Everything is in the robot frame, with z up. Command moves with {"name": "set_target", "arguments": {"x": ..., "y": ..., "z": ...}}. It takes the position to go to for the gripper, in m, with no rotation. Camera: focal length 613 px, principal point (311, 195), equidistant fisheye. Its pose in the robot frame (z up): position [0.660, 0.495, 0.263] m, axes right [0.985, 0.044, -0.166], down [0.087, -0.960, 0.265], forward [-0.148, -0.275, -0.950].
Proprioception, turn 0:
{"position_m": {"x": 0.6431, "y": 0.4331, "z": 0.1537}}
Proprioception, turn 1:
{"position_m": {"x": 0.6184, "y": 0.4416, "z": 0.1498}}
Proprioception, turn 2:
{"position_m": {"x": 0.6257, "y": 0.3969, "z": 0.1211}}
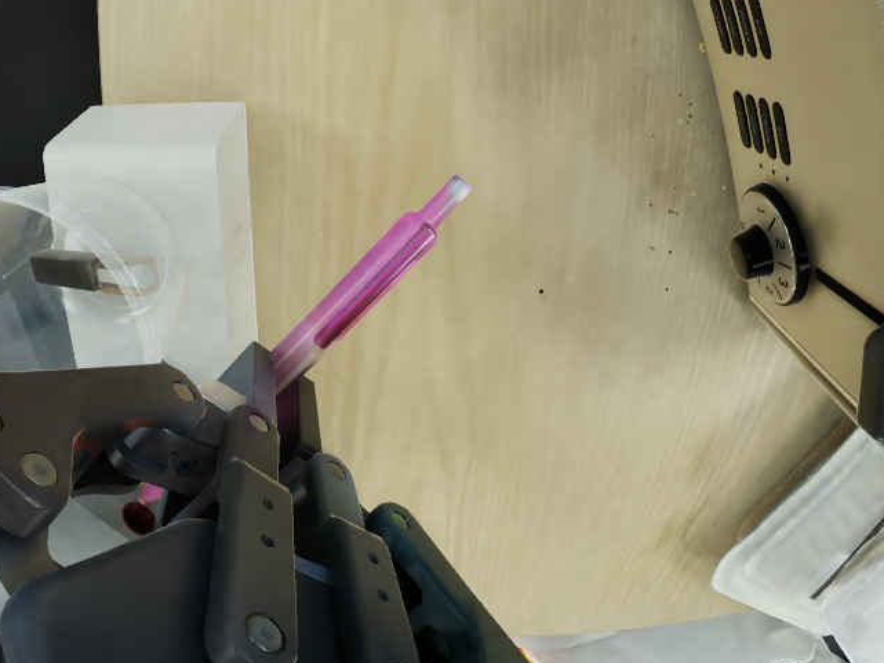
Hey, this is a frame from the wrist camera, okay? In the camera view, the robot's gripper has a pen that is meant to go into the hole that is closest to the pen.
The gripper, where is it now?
{"x": 0.6257, "y": 0.3969, "z": 0.1211}
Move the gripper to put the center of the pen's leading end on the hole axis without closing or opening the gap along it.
{"name": "set_target", "arguments": {"x": 0.6282, "y": 0.3949, "z": 0.1251}}
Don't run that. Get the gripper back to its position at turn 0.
{"name": "set_target", "arguments": {"x": 0.6431, "y": 0.4331, "z": 0.1537}}
